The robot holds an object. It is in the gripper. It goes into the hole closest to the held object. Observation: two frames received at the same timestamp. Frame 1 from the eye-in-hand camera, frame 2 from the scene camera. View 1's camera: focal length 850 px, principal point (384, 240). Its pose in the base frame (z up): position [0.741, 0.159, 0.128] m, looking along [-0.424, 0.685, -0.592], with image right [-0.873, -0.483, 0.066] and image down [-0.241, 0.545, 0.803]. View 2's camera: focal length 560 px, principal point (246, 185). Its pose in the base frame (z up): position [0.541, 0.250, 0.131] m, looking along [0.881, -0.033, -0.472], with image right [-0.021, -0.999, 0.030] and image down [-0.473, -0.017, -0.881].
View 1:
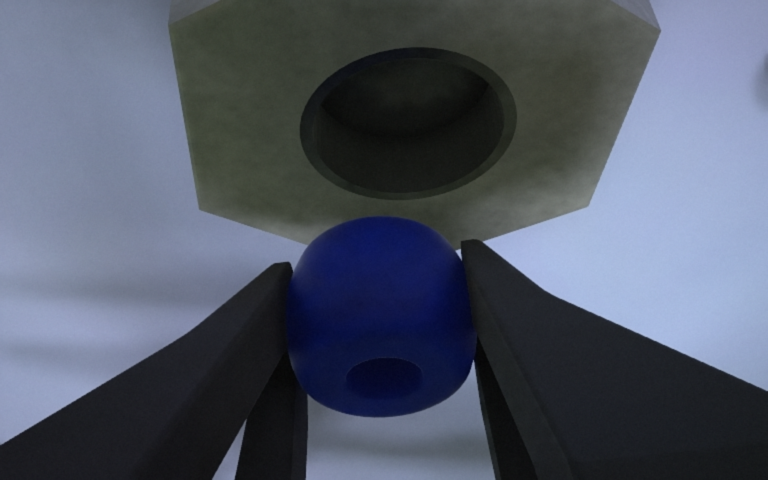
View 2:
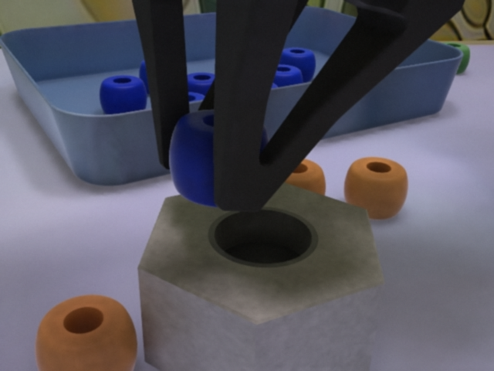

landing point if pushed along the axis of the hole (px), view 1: (372, 186)
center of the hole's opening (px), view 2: (263, 234)
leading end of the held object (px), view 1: (377, 263)
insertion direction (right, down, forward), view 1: [-0.07, -0.80, 0.59]
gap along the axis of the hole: 15.7 mm
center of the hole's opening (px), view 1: (408, 131)
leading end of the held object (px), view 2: (217, 190)
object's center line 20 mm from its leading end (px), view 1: (384, 372)
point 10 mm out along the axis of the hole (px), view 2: (264, 206)
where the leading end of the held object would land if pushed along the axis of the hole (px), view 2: (217, 235)
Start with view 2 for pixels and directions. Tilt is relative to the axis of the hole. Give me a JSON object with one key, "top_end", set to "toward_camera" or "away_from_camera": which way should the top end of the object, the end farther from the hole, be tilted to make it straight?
{"top_end": "toward_camera"}
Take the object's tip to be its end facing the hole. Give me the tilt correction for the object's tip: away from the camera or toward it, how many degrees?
Away from the camera, 3°
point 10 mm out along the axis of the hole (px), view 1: (414, 180)
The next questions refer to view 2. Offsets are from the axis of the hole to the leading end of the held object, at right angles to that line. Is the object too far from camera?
No
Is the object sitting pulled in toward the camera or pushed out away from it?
Pulled in toward the camera, 1.5 mm.
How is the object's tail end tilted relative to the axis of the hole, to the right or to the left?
right
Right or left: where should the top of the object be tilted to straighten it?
left
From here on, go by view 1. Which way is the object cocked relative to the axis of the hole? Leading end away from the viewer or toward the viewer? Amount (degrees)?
away, 5°
